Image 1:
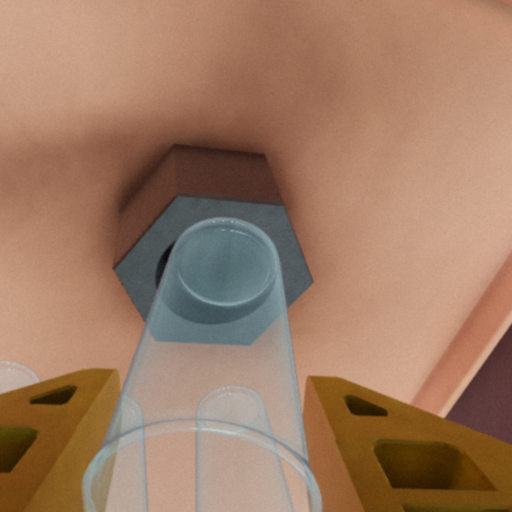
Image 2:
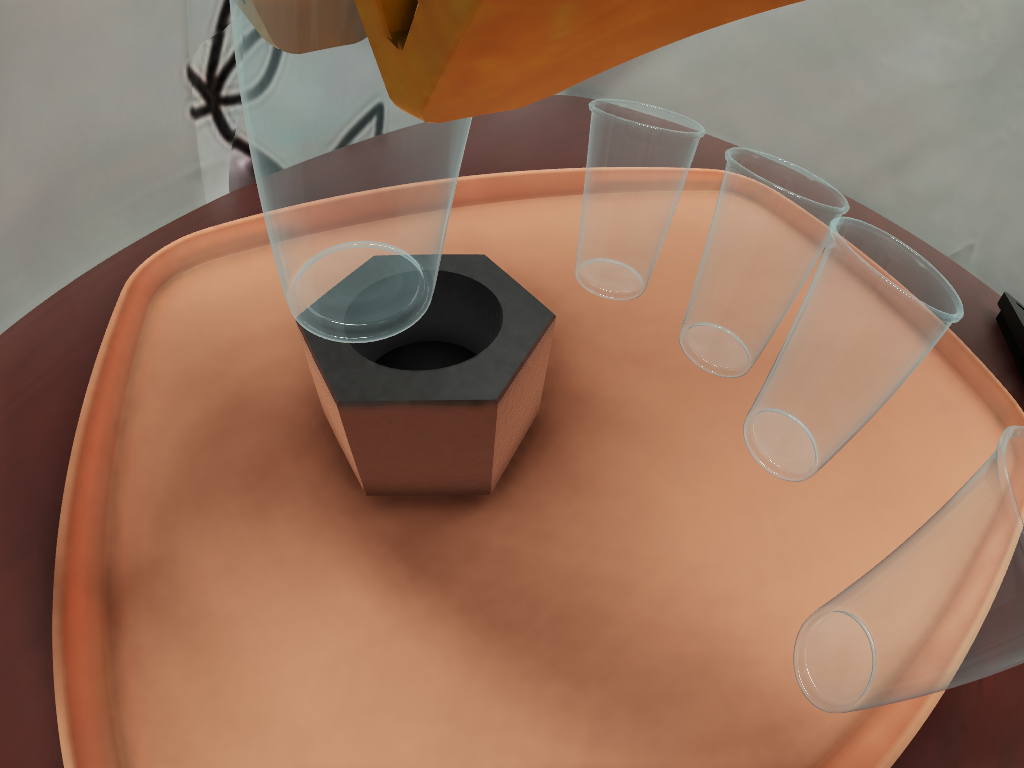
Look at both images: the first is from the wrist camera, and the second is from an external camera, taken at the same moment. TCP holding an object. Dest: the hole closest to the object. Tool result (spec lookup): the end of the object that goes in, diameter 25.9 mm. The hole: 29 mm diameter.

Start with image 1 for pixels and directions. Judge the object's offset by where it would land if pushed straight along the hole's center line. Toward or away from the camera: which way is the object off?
Toward the camera
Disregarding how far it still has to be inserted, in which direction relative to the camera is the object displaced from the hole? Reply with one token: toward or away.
toward
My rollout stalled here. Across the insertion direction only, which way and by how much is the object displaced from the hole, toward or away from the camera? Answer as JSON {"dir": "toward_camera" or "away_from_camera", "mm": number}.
{"dir": "toward_camera", "mm": 11.0}
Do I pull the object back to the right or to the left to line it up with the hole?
left
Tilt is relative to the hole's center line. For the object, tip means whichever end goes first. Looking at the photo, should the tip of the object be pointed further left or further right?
It should be pointed further left.
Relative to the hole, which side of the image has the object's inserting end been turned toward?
Right
